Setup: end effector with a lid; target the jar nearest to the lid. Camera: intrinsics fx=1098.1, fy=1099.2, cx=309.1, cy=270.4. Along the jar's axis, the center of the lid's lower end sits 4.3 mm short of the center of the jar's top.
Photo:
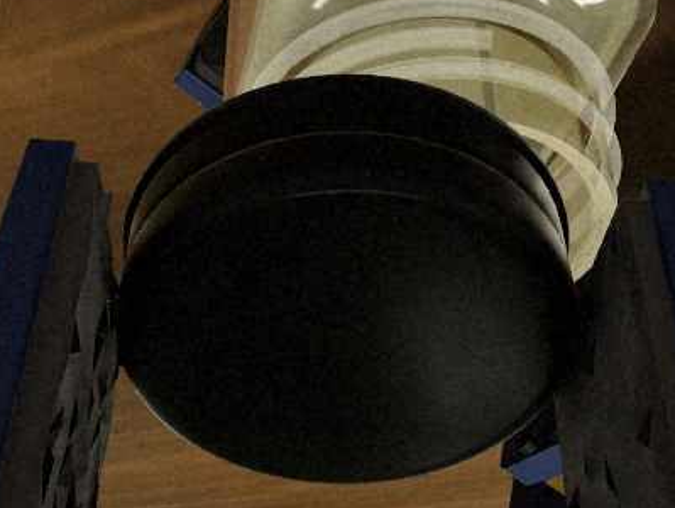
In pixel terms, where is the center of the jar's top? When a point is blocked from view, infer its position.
[432, 236]
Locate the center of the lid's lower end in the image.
[344, 255]
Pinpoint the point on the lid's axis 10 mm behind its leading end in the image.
[345, 333]
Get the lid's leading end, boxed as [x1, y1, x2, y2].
[125, 70, 565, 394]
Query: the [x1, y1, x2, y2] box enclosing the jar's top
[251, 113, 617, 329]
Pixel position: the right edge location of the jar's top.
[618, 228]
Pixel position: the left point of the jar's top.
[251, 243]
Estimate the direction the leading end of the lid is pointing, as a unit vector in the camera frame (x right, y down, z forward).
[0.01, -0.70, 0.71]
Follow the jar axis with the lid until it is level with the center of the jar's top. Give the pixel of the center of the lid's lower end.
[344, 218]
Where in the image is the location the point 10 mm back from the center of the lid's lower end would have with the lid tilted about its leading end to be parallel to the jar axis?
[345, 347]
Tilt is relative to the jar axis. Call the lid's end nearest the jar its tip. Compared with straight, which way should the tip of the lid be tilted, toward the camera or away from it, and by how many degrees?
Toward the camera, 12°
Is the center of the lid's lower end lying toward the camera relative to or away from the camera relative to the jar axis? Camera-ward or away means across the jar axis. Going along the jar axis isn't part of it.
Toward
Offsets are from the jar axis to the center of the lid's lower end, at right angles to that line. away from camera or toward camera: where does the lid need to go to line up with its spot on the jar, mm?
away from camera, 3.5 mm
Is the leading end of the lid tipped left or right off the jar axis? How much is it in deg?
Left, 1°
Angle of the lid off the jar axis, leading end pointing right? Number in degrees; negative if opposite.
-1
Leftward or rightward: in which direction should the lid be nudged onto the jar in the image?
Rightward
